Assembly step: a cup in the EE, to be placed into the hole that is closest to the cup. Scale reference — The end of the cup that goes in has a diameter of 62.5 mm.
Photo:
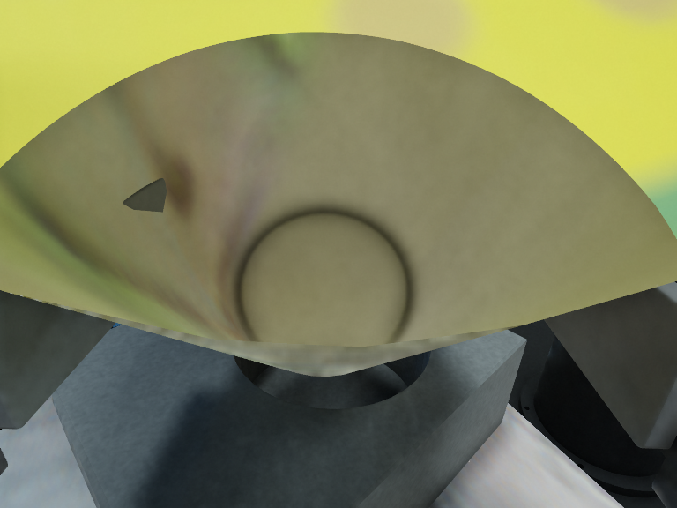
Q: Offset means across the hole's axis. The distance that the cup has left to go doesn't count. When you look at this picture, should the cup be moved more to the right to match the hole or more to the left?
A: right
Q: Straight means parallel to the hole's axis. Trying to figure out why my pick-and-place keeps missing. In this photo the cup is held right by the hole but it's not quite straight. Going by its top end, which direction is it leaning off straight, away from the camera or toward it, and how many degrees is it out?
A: Toward the camera, 38°
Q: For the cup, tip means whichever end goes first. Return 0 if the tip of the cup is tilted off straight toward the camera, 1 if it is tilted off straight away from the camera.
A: 1
